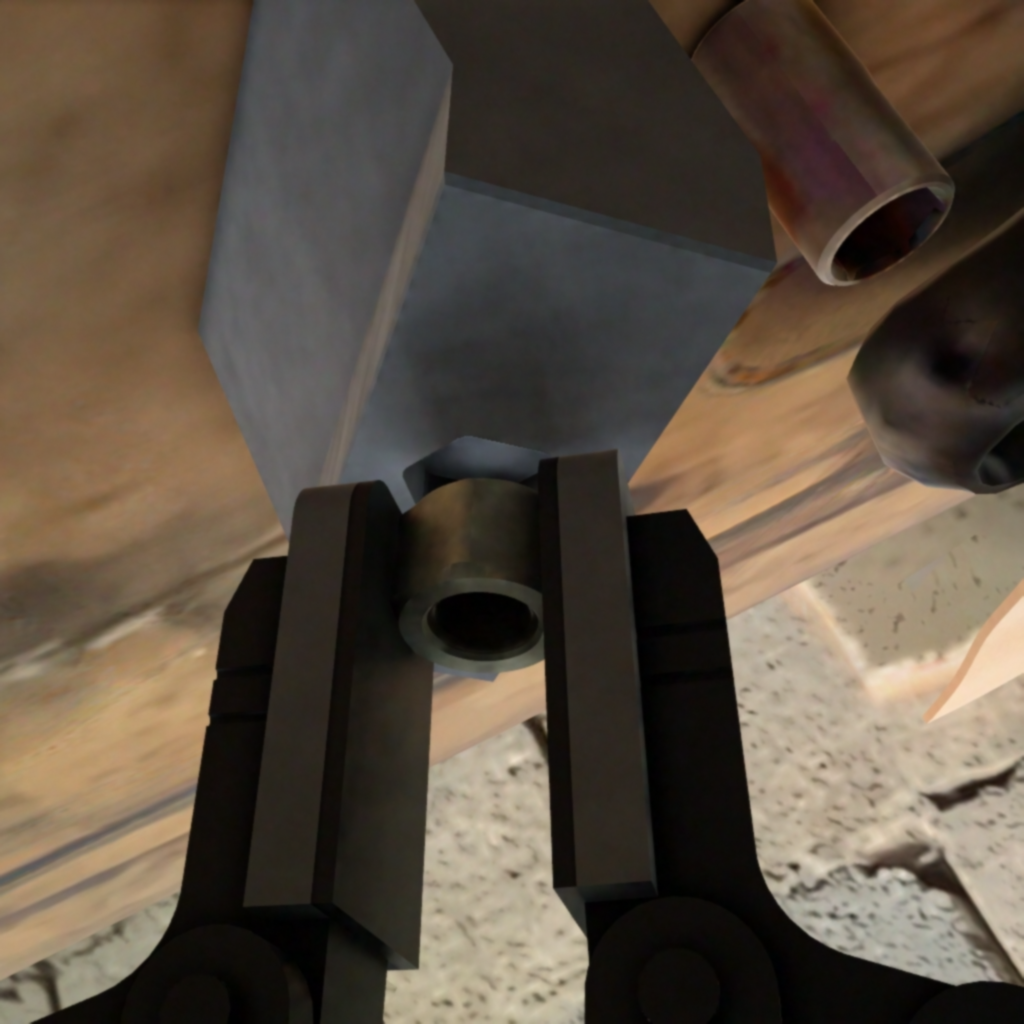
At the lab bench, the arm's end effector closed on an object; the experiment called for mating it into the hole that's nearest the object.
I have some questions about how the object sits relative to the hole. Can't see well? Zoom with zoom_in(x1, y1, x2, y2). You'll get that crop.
zoom_in(330, 270, 780, 720)
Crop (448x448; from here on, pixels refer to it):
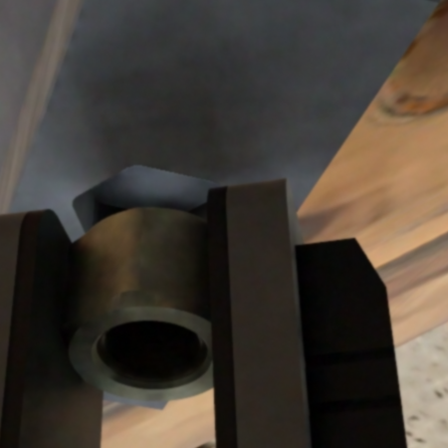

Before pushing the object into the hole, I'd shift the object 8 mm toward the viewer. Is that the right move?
Not yet. That move goes the wrong way. Tilt the object's rear end 4° away from the viewer, pivoting on its leading end. Move the object 8 mm away from the viewer. Then push it straight in.

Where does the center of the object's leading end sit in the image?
(156, 259)

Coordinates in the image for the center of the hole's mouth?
(154, 218)

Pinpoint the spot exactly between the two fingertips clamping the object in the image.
(150, 316)

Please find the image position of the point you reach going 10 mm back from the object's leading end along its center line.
(152, 347)

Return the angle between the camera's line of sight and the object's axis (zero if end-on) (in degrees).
51

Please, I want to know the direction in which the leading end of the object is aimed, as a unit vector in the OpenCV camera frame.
[0.03, -0.76, 0.64]

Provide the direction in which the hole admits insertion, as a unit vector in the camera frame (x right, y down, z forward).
[0.02, -0.81, 0.58]

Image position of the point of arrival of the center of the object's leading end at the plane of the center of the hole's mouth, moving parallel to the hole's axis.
(160, 168)
